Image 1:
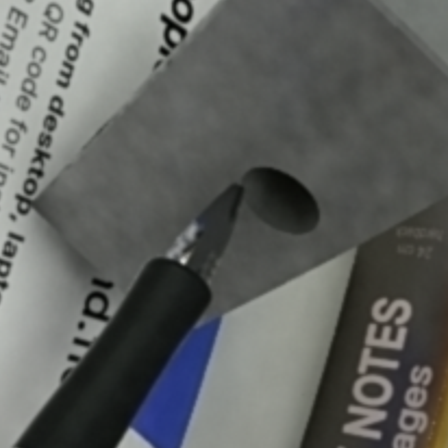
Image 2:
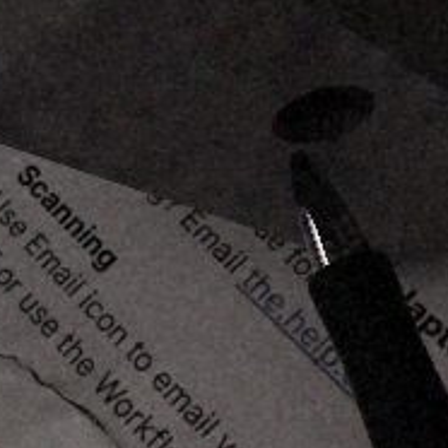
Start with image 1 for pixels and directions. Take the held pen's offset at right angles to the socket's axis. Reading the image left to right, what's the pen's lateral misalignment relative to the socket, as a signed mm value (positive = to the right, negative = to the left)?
-6.6 mm
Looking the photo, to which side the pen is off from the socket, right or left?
Left
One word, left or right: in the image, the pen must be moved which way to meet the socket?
right
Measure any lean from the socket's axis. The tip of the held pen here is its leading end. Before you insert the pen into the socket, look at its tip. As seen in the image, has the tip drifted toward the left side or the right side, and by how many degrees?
The left side, 4 degrees
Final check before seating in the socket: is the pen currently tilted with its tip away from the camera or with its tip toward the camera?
It is tilted with its tip 7° toward the camera.
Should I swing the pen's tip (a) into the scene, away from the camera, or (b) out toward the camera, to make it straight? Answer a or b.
a
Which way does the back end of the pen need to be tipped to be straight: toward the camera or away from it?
The back end needs to be tipped toward the camera.
